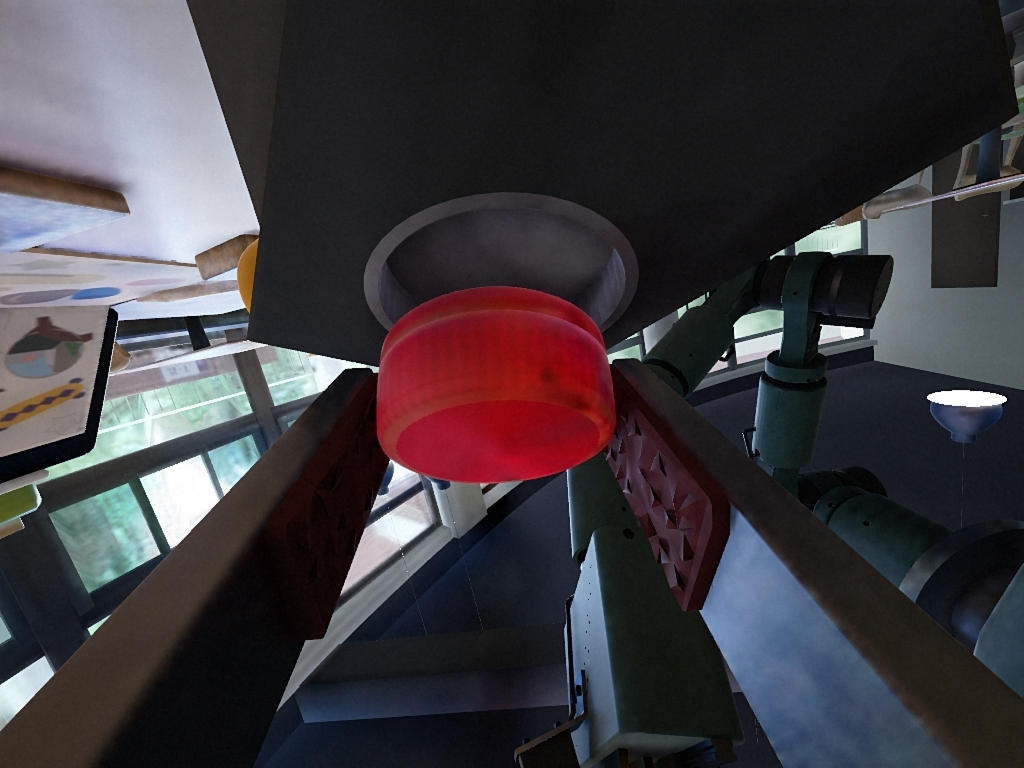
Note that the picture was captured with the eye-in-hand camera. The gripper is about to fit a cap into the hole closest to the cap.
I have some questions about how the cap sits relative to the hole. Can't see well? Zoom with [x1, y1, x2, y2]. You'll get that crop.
[300, 120, 720, 540]
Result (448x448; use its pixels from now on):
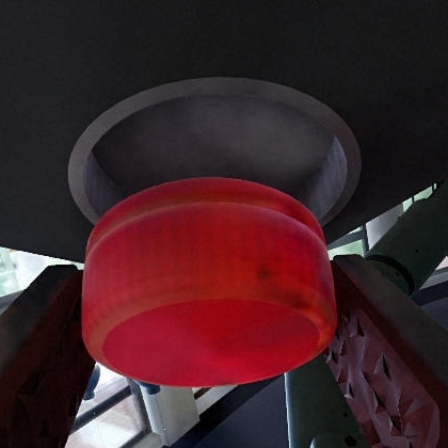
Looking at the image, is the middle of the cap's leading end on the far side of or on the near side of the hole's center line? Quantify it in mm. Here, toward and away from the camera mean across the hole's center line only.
far side, 8.2 mm
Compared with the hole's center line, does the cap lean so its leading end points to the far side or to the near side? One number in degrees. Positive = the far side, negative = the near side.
8
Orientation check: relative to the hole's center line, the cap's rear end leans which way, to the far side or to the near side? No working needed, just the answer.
near side
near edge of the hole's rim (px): [213, 92]
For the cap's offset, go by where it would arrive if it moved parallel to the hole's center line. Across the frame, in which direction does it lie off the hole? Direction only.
left
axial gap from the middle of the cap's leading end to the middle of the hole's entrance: 7.9 mm
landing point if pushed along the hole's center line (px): [205, 223]
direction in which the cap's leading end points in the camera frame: [-0.07, -0.84, 0.53]
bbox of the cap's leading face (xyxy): [87, 175, 323, 315]
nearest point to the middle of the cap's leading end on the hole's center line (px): [219, 238]
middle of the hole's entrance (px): [216, 197]
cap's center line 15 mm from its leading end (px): [211, 338]
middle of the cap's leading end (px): [207, 261]
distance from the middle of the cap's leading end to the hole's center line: 8.5 mm
